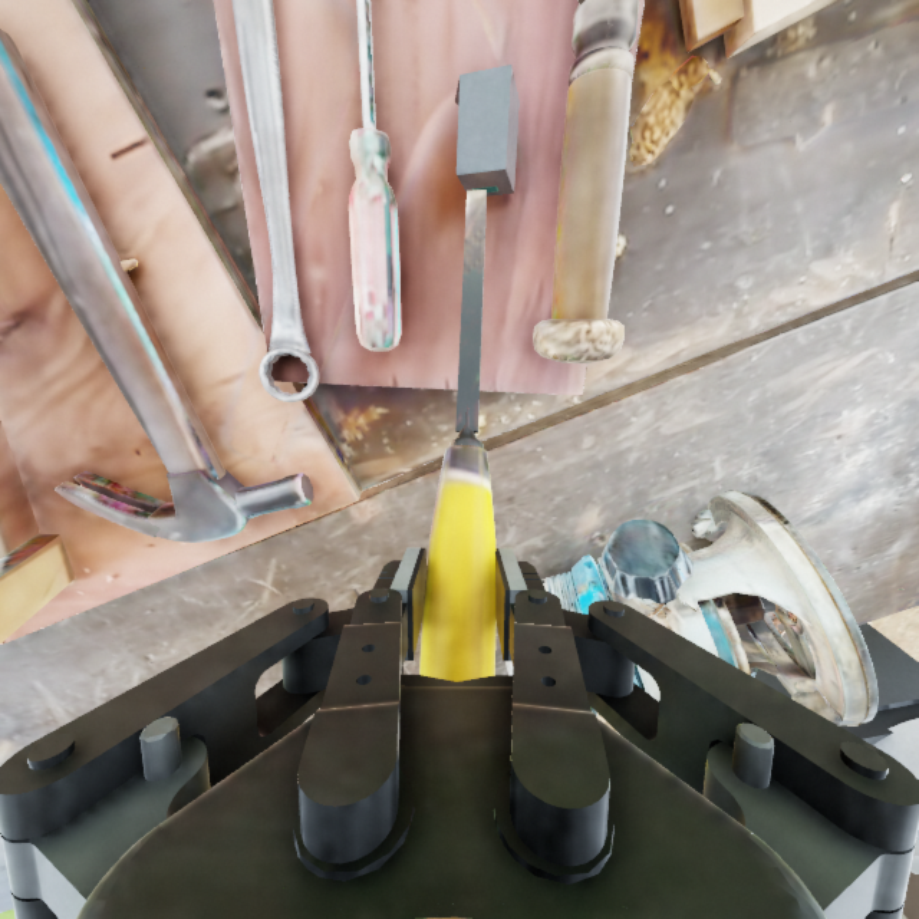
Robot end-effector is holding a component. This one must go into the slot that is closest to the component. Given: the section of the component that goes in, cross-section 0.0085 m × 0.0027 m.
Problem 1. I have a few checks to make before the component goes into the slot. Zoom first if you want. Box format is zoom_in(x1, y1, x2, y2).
zoom_in(420, 140, 570, 290)
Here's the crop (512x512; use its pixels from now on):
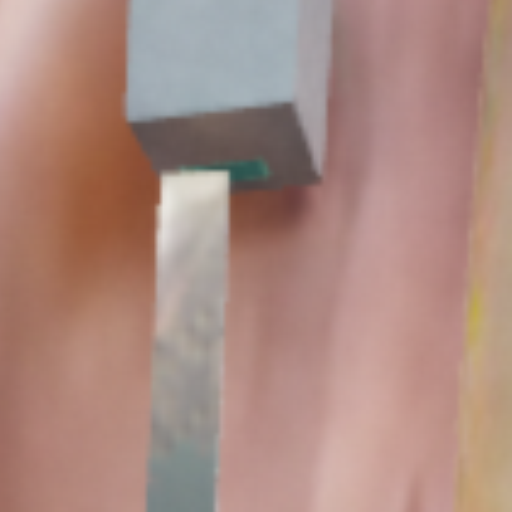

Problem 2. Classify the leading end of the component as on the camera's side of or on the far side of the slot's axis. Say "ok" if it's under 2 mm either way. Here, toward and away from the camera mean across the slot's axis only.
camera's side

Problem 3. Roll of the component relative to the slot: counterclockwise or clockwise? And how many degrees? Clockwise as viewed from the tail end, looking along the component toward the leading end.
Unclear from this view: somewhere between 17° clockwise and 17° counterclockwise. I'd look again from closer, or from another side.

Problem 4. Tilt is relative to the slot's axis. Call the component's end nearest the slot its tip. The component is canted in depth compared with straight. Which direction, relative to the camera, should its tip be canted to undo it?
Toward the camera

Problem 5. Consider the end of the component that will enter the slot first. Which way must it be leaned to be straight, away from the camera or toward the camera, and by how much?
Toward the camera, 19°

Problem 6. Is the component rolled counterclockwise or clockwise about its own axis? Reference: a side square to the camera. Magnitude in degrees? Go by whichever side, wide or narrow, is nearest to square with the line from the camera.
Can't tell exactly from this view: somewhere between 14° clockwise and 20° counterclockwise. A closer look or another angle would help.
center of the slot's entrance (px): (225, 172)
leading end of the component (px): (195, 174)
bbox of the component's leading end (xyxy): [162, 170, 229, 179]
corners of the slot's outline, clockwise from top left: (185, 168), (258, 160), (265, 176), (193, 184)
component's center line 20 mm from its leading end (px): (189, 312)
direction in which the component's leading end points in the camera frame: [0.04, -0.98, 0.18]
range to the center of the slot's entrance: 22.1 cm
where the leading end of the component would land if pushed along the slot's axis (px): (197, 139)
